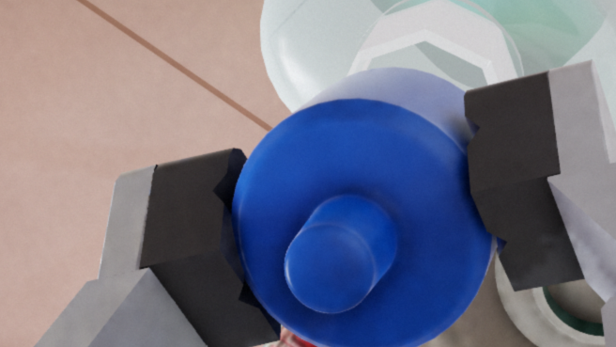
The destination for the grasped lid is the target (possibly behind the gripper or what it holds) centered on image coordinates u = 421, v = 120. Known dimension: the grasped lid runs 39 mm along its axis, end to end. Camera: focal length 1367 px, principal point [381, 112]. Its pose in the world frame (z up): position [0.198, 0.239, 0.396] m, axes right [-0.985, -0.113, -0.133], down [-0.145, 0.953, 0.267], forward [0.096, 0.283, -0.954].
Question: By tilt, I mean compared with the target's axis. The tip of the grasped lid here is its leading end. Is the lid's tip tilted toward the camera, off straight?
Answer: No.

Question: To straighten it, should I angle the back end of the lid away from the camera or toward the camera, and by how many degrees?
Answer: Away from the camera, 3 degrees

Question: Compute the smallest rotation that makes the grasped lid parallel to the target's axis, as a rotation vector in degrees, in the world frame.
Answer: [-4, -4, 0]

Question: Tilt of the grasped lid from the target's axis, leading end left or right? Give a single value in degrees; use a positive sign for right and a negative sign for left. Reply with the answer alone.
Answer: 5

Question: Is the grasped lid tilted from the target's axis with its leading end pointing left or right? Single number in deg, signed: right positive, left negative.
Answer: 5

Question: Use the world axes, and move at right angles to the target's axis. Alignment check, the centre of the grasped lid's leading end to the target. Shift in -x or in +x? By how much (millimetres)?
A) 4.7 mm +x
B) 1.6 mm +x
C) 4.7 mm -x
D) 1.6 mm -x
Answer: D

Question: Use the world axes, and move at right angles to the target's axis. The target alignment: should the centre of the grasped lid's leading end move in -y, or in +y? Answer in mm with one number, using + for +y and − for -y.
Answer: -6.3

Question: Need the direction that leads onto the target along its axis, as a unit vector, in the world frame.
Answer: [0.00, 0.00, -1.00]

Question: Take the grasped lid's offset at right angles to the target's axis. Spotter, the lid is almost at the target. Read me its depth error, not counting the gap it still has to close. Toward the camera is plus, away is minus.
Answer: -6.4 mm

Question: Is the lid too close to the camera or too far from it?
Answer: Too far

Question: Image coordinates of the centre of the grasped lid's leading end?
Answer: [397, 180]

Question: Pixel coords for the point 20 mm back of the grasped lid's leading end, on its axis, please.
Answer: [364, 222]

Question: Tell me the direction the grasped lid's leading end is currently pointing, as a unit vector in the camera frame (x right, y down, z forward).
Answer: [0.19, -0.19, 0.96]

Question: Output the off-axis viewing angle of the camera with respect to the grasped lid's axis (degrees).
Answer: 17

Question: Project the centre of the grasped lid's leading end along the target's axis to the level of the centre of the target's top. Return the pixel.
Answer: [403, 164]
